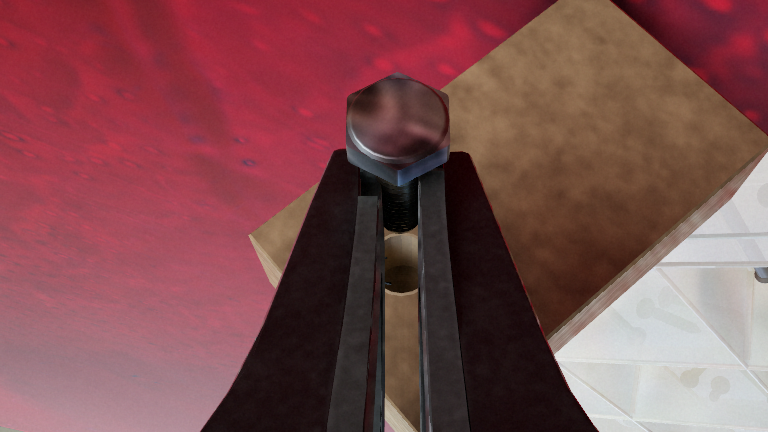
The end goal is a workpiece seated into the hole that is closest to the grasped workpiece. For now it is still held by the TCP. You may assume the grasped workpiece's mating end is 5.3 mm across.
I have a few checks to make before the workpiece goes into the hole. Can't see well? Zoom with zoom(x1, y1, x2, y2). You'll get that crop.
zoom(270, 110, 560, 400)
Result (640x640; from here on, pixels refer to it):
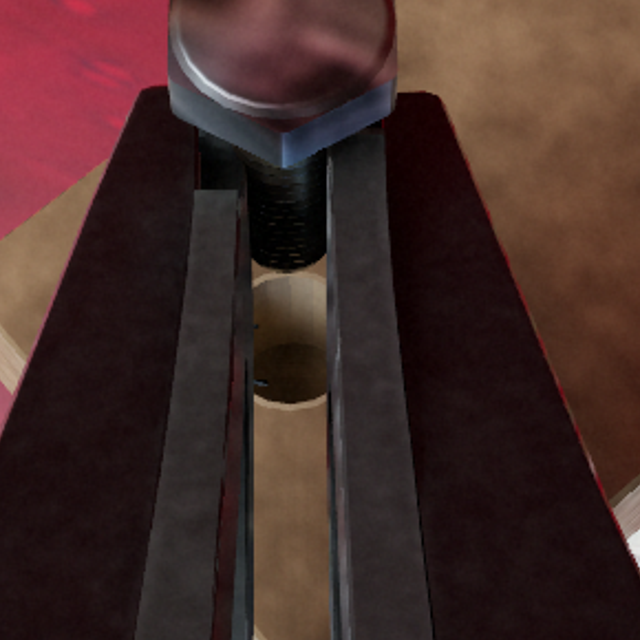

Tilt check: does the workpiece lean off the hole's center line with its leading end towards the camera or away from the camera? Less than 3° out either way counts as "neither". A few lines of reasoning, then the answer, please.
If it were straight, the workpiece would be seen about 23° from end-on
It's seen about 28° from end-on
Its rear end leans 28 - 23 = 5° away from the camera, so its leading end points towards the camera
Answer: Towards

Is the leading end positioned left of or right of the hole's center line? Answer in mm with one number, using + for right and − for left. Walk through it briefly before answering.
Leading end at (286, 236), hole at (290, 339)
Gap along the axis ≈ 22.1 mm
Pushed straight in, it lands at (293, 377)
Its miss has a component of 1.4 px right
Scale that way ≈ 16.13 px/mm
Offset = 1.4 / 16.13 = 0.1 mm
Answer: +0.1

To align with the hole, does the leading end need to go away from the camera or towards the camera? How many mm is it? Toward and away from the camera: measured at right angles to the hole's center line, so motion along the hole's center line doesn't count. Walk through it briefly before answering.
Leading end at (286, 236), hole at (290, 339)
Gap along the axis ≈ 22.1 mm
Pushed straight in, it lands at (293, 377)
Its miss has a component of 38.5 px towards the camera
Scale that way ≈ 15.22 px/mm
Offset = 38.5 / 15.22 = 2.5 mm
Answer: Away, 2.5 mm

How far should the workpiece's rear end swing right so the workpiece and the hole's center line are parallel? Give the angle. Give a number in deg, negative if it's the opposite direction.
-1

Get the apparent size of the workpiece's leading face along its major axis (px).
101 px

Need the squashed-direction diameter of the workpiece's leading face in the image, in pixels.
90 px

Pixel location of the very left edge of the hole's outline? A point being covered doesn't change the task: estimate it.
(221, 342)

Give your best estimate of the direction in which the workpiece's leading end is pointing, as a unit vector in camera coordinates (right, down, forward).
[0.02, 0.46, 0.89]

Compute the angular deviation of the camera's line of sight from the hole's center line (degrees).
20°
